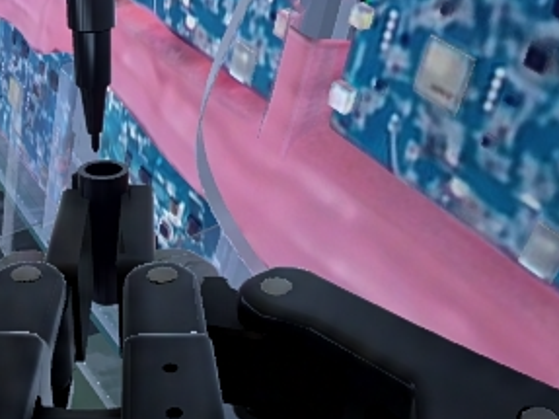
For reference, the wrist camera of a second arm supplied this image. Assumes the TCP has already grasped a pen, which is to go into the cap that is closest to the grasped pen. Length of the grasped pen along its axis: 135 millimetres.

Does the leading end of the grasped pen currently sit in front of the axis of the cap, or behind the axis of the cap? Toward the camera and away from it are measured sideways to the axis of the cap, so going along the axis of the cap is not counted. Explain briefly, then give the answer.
Leading end at x=95, y=152, cap at x=103, y=169
Gap along the axis ≈ 5.9 mm
Pushed straight in, it lands at x=96, y=178
Its miss has a component of 8.5 px toward the viewer
Scale that way ≈ 1.9 px/mm
Offset = 8.5 / 1.9 = 4.5 mm
=> In front
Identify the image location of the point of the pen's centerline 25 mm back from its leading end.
x=92, y=33
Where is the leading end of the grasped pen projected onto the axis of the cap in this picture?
x=102, y=144
